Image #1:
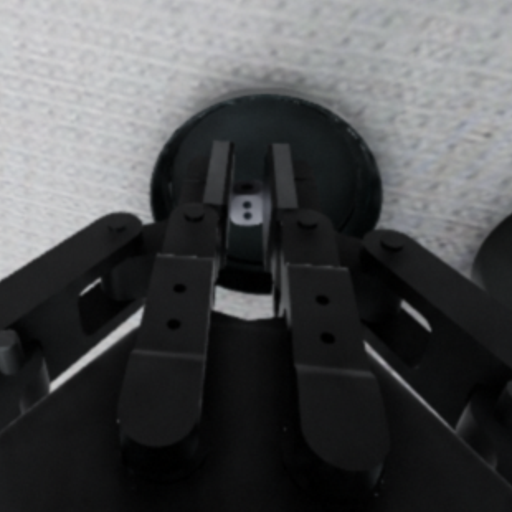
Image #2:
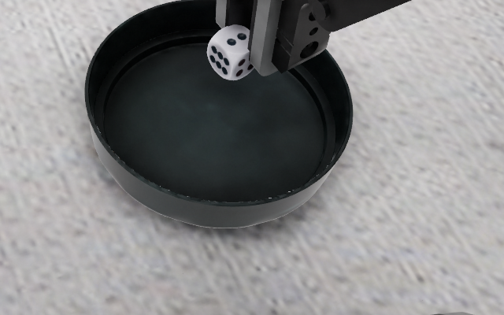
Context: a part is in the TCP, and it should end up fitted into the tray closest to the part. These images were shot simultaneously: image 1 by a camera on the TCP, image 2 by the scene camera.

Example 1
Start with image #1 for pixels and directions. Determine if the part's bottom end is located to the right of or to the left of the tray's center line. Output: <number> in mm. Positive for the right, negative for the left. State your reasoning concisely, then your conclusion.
Leading end at (248, 194), tray at (261, 205)
Gap along the axis ≈ 3.6 mm
Pushed straight in, it lands at (248, 189)
Its miss has a component of 13.5 px to the left
Scale that way ≈ 2.87 px/mm
Offset = 13.5 / 2.87 = 4.7 mm
So: -4.7
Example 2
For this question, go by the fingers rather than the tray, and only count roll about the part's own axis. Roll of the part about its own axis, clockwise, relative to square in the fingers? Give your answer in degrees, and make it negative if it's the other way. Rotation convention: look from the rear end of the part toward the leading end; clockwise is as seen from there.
-6
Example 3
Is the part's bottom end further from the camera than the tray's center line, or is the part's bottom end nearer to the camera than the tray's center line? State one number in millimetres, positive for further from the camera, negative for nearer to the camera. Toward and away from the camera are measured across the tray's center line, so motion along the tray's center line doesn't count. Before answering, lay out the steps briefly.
Image #1: leading end at (248, 194), tray at (261, 205)
Image #2: leading end at (231, 65), tray at (222, 91)
Let g be the gap along the axis, d the offset away from image #1's camera, and s the offset to the right in image #1
s ≈ -4.7 mm
In image #1 it looks -3.9 mm out along the axis: 0.49 g + 0.87 d + 0.02 s = -3.9
In image #2 it looks 8.3 mm out along the axis: 0.66 g - 0.53 d - 0.54 s = 8.3
Solving: g = 3.6 mm, d = -6.4 mm
So: -6.4
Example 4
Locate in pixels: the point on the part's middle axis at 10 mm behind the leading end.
(247, 208)
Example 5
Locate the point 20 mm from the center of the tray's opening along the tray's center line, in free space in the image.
(260, 235)
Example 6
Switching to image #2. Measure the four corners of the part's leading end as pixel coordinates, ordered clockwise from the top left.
(205, 61), (233, 46), (257, 69), (229, 85)
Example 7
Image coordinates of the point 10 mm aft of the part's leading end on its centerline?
(236, 42)
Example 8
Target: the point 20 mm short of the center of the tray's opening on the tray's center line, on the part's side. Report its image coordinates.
(230, 45)
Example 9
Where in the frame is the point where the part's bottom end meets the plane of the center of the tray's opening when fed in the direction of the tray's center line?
(229, 73)
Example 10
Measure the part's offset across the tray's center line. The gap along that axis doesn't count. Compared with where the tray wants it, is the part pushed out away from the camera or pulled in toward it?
Pushed out
